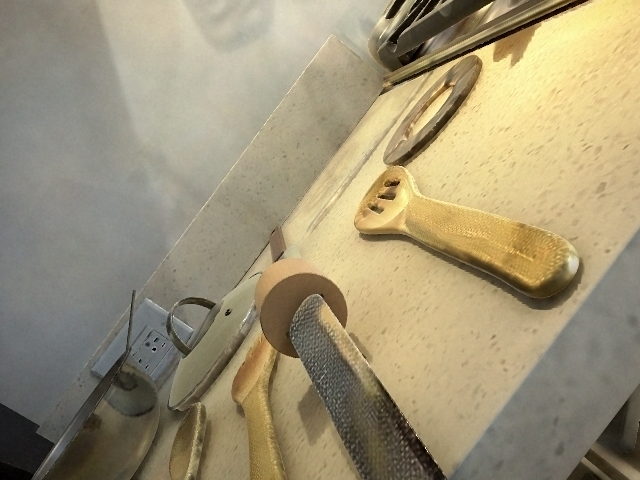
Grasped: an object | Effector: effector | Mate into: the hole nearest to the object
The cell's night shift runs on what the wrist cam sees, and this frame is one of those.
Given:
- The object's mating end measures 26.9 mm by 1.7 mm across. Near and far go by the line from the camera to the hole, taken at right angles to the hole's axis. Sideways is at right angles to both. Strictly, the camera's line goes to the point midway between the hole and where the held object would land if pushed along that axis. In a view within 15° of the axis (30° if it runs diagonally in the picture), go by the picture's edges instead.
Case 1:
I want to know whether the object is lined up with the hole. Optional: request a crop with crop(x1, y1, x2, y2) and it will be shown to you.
crop(220, 230, 400, 410)
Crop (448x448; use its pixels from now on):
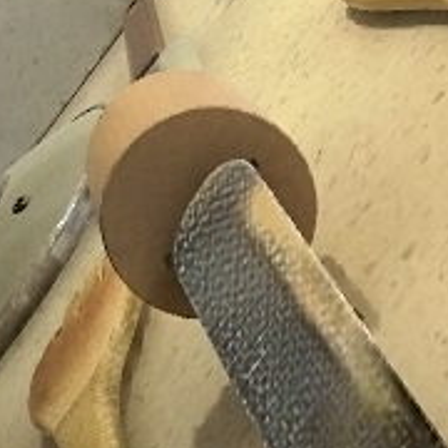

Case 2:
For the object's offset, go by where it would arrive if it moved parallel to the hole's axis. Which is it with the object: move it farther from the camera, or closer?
Move it farther from the camera, 5.7 mm.

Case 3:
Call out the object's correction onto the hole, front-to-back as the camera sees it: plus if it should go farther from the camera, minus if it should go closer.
+5.7 mm

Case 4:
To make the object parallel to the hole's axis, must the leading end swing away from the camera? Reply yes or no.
yes

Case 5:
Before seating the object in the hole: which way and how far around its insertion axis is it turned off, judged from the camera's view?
counterclockwise 13°

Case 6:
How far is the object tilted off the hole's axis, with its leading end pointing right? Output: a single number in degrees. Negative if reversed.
-1

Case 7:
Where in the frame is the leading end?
[197, 195]

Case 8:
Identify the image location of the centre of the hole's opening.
[210, 213]

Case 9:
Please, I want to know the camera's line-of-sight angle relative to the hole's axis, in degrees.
17 degrees

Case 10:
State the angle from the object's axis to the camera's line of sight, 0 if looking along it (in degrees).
36 degrees

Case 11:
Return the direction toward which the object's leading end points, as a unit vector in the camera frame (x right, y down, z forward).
[-0.34, -0.39, 0.85]

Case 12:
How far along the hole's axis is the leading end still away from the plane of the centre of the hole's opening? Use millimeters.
3.5 mm

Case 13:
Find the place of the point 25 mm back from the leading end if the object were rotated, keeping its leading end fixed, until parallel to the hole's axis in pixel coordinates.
[216, 228]

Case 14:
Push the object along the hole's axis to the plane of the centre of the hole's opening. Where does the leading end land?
[194, 190]

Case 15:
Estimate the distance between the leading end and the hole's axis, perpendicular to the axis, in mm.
5.7 mm
